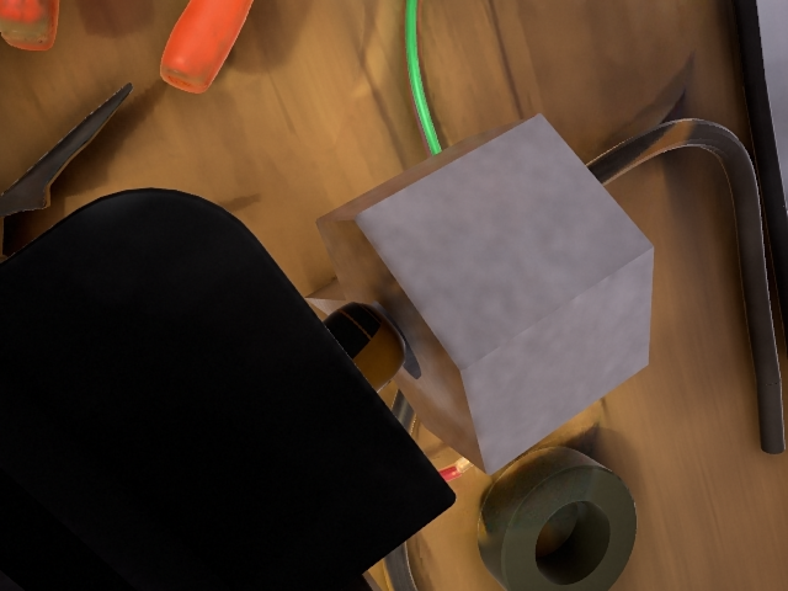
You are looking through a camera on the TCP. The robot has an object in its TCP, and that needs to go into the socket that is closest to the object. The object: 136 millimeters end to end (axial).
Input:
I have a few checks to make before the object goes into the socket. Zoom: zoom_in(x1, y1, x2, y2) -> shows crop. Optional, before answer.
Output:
zoom_in(210, 210, 440, 440)
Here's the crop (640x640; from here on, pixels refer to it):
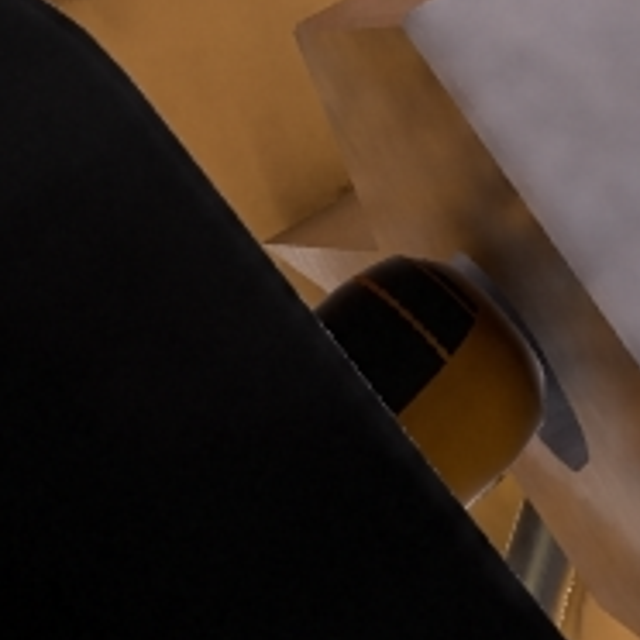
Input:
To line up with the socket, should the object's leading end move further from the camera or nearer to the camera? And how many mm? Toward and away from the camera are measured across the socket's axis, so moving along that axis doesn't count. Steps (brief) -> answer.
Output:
Leading end at (497, 316), socket at (517, 363)
Gap along the axis ≈ 0.6 mm
Pushed straight in, it lands at (504, 311)
Its miss has a component of 16.0 px nearer to the camera
Scale that way ≈ 3.23 px/mm
Offset = 16.0 / 3.23 = 5.0 mm
Answer: 5.0 mm further
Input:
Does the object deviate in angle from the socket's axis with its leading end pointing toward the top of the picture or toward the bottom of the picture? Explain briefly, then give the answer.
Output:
Leading end at (497, 316)
10 mm back along its center line: (379, 420)
If it were straight, that would be at (362, 397)
The difference has a component of 27.8 px toward the bottom of the picture
At about 16.07 px/mm, that's 27.8 / 16.07 = 1.7 mm
Its back end leans asin(1.7 / 10) = 10° that way, so its leading end points toward the top of the picture
Answer: up
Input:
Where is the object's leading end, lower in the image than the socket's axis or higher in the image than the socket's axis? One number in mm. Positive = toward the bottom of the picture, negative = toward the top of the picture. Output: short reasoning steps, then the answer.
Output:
Leading end at (497, 316), socket at (517, 363)
Gap along the axis ≈ 0.6 mm
Pushed straight in, it lands at (504, 311)
Its miss has a component of 50.5 px toward the top of the picture
Scale that way ≈ 15.42 px/mm
Offset = 50.5 / 15.42 = 3.3 mm
Answer: -3.3
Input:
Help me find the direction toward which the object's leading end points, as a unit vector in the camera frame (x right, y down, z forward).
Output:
[0.73, -0.64, 0.24]
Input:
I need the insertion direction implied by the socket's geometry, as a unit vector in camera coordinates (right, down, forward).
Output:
[0.83, -0.50, 0.24]
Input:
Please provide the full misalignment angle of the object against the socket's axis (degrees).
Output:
10
